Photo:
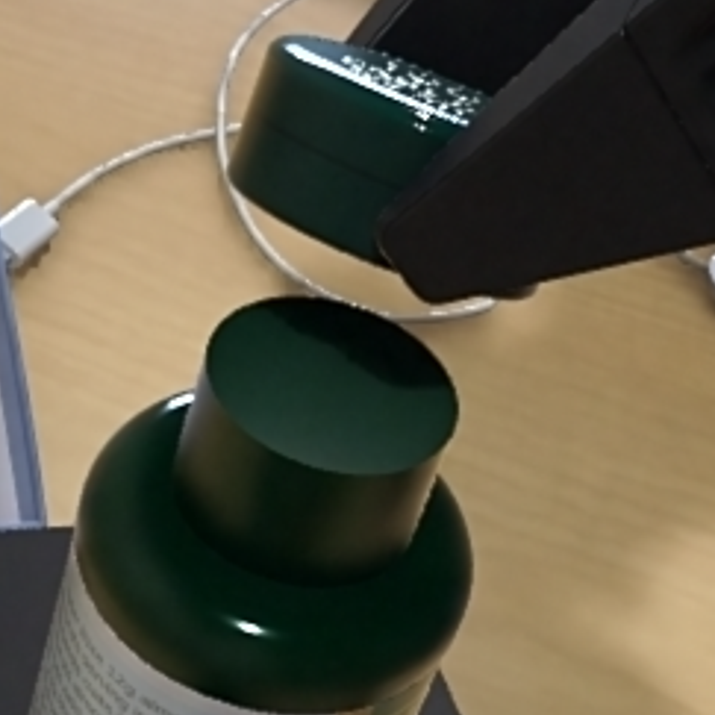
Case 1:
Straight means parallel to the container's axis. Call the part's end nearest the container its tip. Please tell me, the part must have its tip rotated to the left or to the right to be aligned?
To the right.

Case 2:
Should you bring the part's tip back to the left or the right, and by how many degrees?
The right, 2°

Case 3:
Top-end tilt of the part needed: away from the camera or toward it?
The top end needs tilting 25° toward the camera.

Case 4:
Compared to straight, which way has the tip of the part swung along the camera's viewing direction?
Toward the camera

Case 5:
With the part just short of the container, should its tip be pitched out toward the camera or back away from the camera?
Back away from the camera

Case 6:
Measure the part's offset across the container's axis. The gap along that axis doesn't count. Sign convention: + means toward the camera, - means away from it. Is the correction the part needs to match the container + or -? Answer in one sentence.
The correction is +.

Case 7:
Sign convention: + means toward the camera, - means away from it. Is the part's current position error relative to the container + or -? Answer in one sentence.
The error is -.
